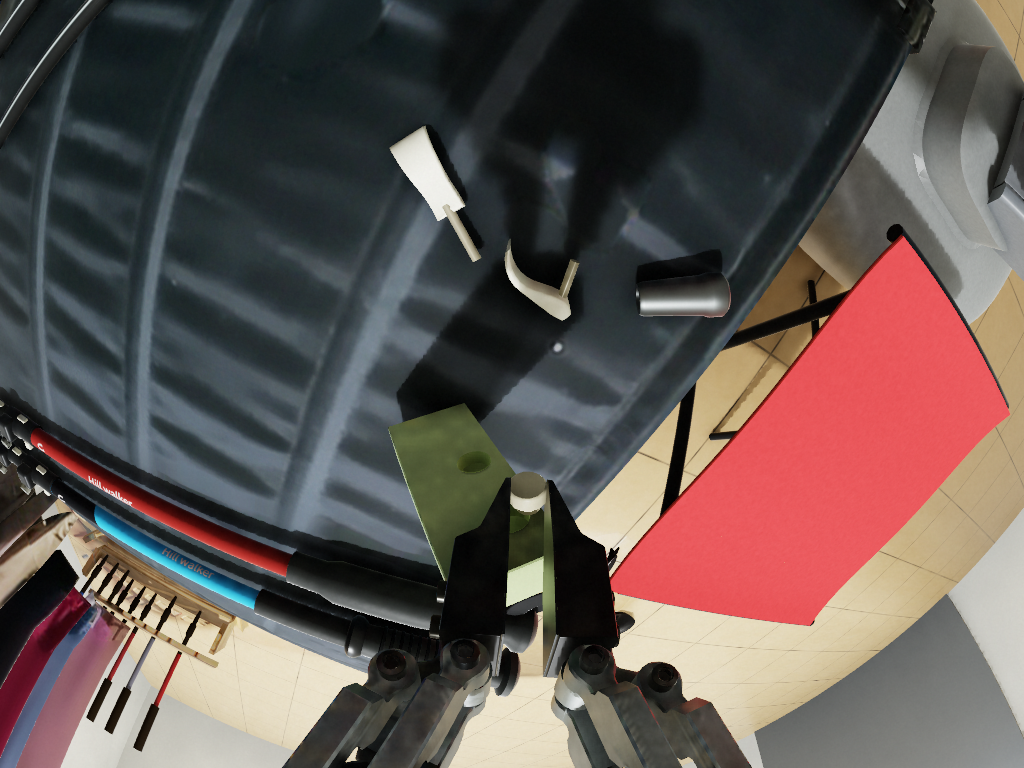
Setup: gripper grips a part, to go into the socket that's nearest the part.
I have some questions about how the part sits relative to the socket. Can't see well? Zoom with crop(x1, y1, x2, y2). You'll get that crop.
crop(480, 420, 610, 550)
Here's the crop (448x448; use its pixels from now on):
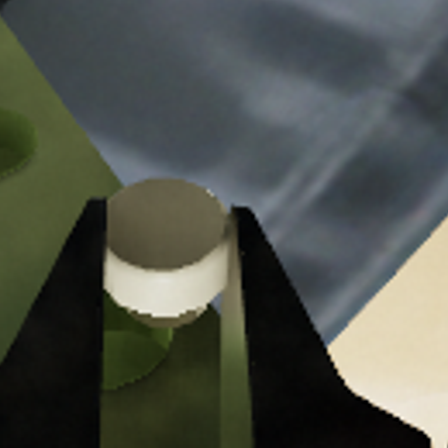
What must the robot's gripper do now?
Swing the part's back end 2.6 deg left and 8.6 deg to the far side, pivoting on its leading end. Move the part 6.5 mm left and 1.2 mm to the far side. Then push it straight in.
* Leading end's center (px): [166, 293]
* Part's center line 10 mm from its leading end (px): [162, 223]
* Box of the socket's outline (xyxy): [30, 288, 172, 389]
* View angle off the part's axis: 37.5 deg
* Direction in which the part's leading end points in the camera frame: [0.06, 0.80, 0.60]
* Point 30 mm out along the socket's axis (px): [57, 82]
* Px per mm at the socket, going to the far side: 7.5
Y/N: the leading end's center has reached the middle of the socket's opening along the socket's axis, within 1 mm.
No
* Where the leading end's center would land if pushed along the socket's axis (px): [171, 335]
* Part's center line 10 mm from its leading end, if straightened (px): [155, 211]
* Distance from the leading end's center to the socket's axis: 6.7 mm
